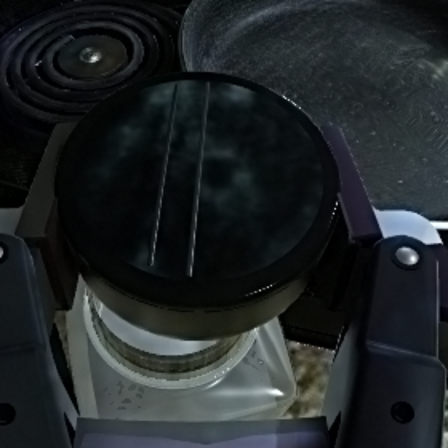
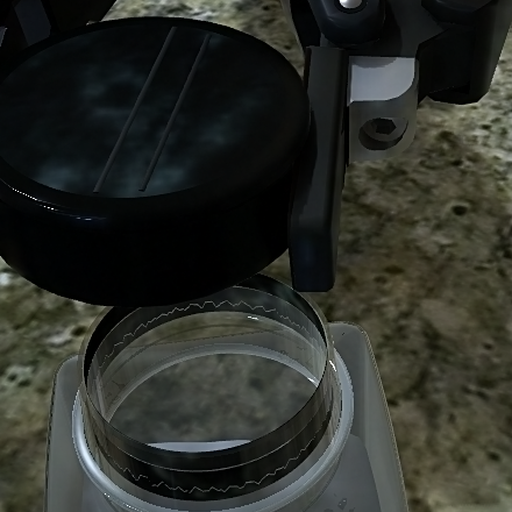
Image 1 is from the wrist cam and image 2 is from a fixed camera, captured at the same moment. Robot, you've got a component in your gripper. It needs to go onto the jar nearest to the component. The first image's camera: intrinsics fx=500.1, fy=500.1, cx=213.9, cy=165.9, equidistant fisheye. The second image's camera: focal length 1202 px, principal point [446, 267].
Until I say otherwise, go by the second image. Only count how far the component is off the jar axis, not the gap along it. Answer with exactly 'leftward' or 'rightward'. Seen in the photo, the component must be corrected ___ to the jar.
rightward
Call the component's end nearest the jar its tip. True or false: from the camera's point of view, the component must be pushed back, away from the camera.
False
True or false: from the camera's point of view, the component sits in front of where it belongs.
False
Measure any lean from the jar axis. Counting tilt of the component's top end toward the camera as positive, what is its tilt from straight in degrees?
-2°
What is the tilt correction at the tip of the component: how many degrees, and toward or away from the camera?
2° away from the camera
